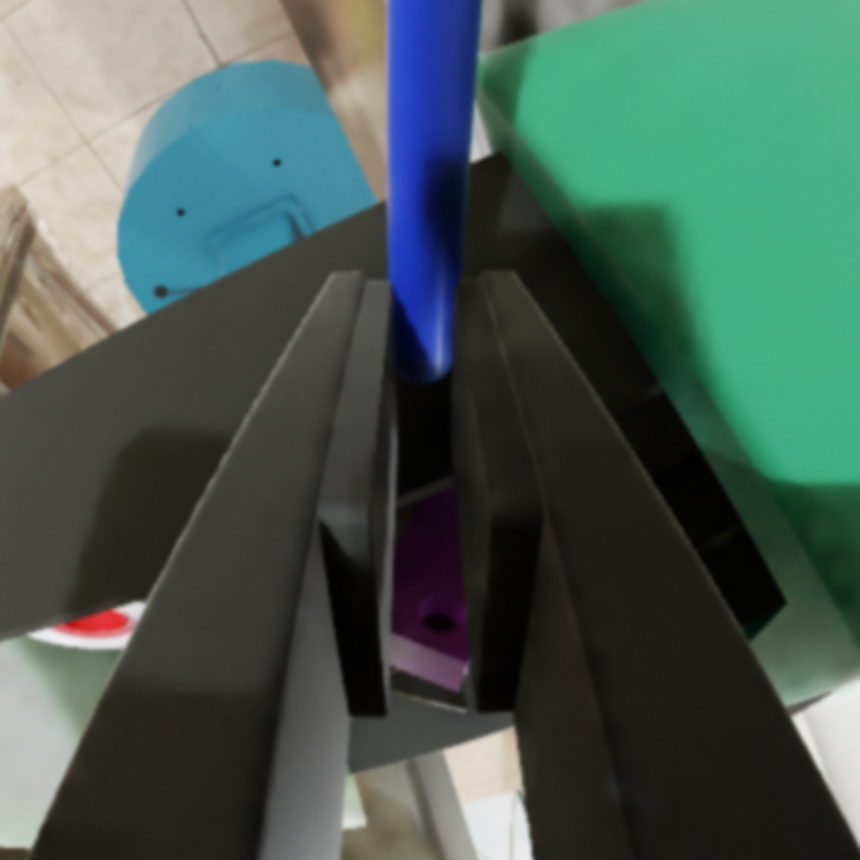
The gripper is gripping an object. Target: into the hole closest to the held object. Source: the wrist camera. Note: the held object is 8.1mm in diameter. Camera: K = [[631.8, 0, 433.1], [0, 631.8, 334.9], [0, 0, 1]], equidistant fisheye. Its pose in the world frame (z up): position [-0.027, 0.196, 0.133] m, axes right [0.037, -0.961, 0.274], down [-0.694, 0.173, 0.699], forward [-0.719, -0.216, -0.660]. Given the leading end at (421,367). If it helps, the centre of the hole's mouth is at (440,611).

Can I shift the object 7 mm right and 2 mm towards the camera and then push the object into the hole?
Yes. It's already straight, so go ahead.
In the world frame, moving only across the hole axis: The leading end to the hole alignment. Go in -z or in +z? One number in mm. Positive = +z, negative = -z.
4
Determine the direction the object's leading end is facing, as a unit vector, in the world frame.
[-1.00, 0.00, 0.01]
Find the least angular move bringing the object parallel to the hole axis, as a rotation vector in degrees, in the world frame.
[0, 0, 0]
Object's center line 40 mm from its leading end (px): (432,72)
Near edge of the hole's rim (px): (439,632)
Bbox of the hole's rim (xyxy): [419, 592, 462, 631]
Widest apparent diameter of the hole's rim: 43 px
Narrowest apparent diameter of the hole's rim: 39 px
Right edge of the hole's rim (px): (462,613)
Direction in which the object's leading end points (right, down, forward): [-0.04, 0.70, 0.72]
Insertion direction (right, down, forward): [-0.04, 0.69, 0.72]
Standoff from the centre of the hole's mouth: 88 mm
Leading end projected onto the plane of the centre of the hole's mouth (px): (413,601)
